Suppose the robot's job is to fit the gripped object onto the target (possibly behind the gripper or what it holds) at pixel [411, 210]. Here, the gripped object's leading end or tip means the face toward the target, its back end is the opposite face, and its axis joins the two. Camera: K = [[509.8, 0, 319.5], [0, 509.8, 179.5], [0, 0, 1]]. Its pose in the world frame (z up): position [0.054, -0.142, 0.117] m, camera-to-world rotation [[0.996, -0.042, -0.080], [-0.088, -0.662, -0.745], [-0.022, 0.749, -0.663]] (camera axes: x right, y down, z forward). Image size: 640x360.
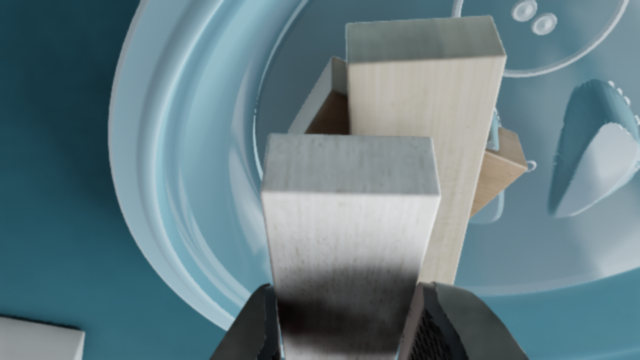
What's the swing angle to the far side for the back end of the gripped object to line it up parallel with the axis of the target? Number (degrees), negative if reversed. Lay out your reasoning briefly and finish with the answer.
If it were straight, the gripped object would be seen about 58° from end-on
It's seen about 59° from end-on
Its back end leans 59 - 58 = 1° to the far side, so its leading end points to the near side
So: -1

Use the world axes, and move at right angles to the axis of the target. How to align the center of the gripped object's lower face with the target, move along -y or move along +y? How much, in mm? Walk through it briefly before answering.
Move right ≈ 18.1 mm, along [1.00, 0.03, 0.00]
Move to the far side ≈ -5.0 mm, along [0.03, -1.00, 0.00]
y: 18.1 × 0.03 + -5.0 × -1.0 = 5.5 mm
So: +y, 5.5 mm

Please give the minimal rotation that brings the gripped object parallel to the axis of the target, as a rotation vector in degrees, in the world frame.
[-1, 1, 0]

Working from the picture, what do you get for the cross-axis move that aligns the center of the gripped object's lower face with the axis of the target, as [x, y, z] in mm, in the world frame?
[17.9, 5.6, 0.0]

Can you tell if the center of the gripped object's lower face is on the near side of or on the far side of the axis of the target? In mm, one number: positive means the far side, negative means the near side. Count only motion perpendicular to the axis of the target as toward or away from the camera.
5.0

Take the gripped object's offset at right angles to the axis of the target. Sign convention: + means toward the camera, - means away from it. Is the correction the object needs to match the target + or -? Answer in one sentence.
The correction is +.

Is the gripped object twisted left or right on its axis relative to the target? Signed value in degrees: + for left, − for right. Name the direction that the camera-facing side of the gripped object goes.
-4
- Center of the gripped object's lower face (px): (342, 264)
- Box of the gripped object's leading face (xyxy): [267, 131, 432, 340]
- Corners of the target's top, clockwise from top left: (344, 64), (509, 56), (452, 296), (356, 298)
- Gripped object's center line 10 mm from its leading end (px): (342, 301)
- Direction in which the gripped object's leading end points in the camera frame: [0.03, -0.76, 0.65]
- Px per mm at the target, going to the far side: 2.4
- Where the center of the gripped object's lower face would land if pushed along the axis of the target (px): (342, 225)
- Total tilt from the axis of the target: 1°
